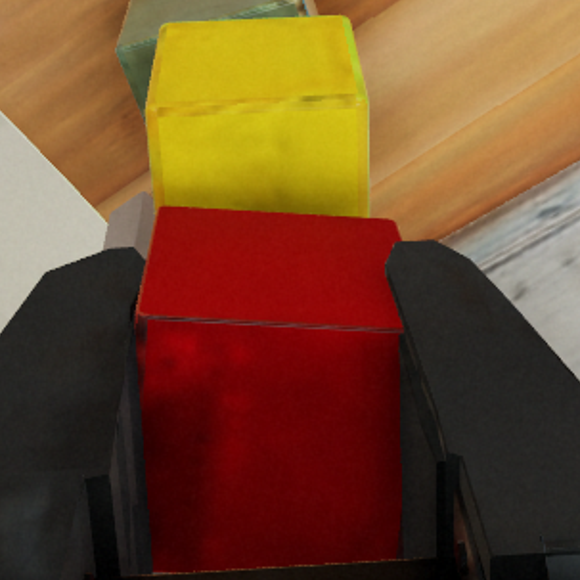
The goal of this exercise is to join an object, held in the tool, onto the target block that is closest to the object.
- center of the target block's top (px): x=261, y=201
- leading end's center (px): x=268, y=316
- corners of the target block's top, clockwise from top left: x=143, y=108, x=370, y=97, x=371, y=287, x=160, y=297
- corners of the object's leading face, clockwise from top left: x=156, y=203, x=396, y=218, x=375, y=423, x=145, y=411
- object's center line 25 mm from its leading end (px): x=272, y=431
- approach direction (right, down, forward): [-0.03, -0.37, 0.93]
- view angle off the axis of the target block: 32°
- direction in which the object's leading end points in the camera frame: [-0.03, -0.19, 0.98]
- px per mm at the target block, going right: 7.6
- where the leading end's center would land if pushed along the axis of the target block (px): x=267, y=259

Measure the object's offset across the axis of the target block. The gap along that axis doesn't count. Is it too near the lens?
No

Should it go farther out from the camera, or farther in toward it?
Farther in toward the camera, 9.2 mm.

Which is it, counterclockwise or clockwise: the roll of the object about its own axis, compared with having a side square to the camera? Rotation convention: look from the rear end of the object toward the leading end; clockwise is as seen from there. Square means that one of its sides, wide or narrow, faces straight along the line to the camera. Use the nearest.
clockwise

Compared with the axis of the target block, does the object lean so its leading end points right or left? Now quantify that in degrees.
0°

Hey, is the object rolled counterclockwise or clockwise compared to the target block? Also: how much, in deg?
clockwise, 7°

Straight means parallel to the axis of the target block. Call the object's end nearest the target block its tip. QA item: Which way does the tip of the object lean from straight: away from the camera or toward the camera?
The tip leans 11° away from the camera.

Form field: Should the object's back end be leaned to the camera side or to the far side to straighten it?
The back end should be leaned 11° to the far side.
